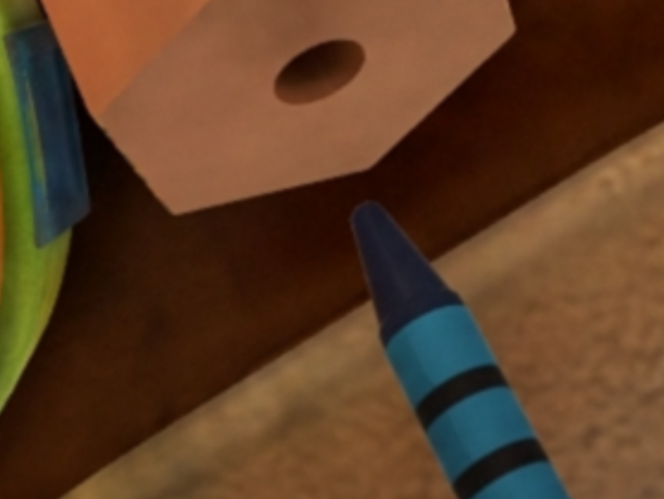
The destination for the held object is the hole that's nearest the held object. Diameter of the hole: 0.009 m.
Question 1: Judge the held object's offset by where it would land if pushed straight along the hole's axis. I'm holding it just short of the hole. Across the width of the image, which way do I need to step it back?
To the right.
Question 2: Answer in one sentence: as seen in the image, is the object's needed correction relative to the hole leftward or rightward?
Its needed correction is rightward.
